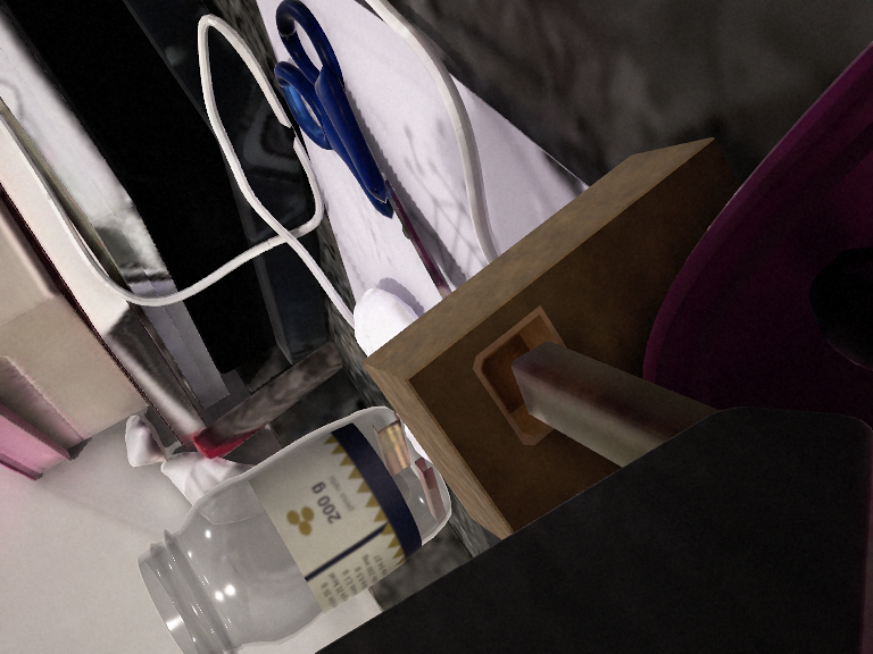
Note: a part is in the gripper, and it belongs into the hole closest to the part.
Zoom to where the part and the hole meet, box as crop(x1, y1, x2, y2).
crop(280, 200, 710, 630)
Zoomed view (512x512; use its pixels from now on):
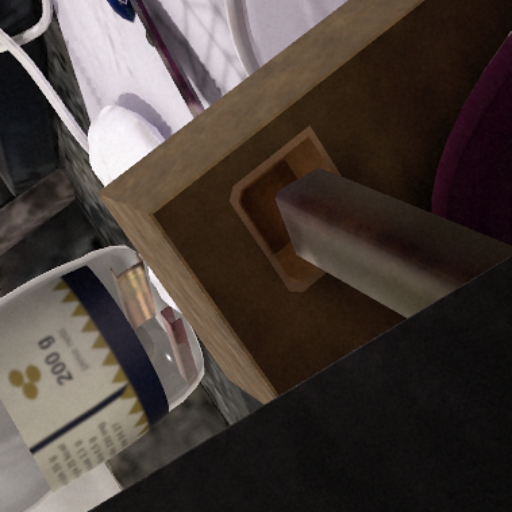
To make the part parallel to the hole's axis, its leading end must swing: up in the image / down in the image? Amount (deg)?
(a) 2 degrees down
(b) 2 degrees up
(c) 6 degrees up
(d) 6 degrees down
d
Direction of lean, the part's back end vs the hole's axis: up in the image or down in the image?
down
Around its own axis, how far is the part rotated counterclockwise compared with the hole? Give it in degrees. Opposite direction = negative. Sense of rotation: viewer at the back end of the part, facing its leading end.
-9
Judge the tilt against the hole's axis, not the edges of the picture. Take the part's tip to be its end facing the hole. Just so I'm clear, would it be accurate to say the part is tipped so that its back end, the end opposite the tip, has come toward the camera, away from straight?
No
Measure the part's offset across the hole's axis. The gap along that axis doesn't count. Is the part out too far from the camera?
No
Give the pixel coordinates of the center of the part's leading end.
(308, 213)
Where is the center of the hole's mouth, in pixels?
(302, 212)
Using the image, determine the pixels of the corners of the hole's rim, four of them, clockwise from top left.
(234, 195), (308, 135), (366, 228), (295, 288)
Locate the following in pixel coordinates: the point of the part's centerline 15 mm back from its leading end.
(410, 263)
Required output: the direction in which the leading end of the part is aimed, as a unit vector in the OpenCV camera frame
[-0.41, -0.20, 0.89]
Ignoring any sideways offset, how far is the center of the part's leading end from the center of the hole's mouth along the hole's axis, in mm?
13.8 mm
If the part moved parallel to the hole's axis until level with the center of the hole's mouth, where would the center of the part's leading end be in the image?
(246, 196)
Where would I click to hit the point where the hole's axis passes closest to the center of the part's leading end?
(370, 230)
